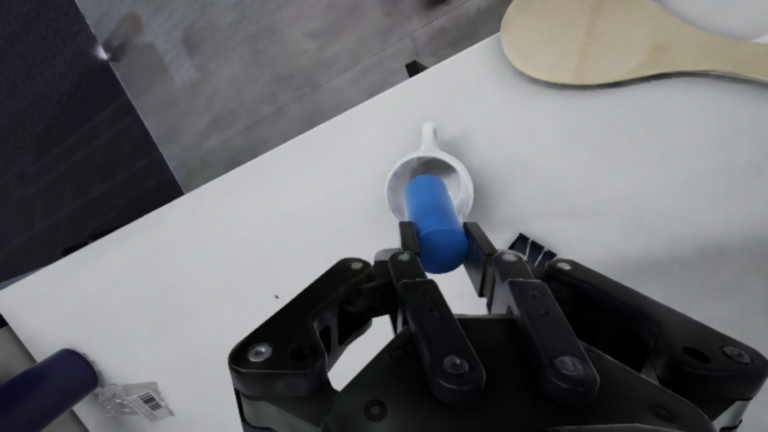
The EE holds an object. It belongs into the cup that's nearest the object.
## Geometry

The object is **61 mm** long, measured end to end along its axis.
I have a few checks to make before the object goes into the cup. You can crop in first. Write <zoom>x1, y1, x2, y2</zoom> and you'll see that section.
<zoom>340, 70, 550, 280</zoom>
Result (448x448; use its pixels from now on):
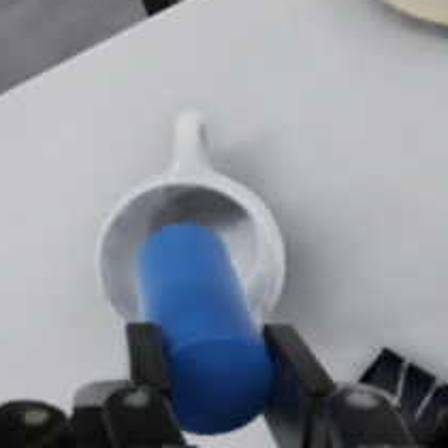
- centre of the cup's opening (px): [184, 270]
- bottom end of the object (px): [182, 266]
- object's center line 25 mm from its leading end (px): [192, 308]
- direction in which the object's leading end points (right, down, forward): [-0.01, -0.52, 0.85]
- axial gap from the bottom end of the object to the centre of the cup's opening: 15.0 mm
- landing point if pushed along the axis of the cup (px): [189, 253]
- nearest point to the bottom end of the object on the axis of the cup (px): [175, 284]
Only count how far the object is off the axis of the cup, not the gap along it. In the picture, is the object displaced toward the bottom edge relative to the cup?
No
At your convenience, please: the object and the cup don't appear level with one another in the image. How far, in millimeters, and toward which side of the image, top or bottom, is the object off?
Toward the top, 5.9 mm
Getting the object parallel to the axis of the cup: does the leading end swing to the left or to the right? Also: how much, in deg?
right, 17°
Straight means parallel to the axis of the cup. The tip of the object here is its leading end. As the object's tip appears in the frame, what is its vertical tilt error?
Tip tilted up
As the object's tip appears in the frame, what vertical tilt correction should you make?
Tip tilted down
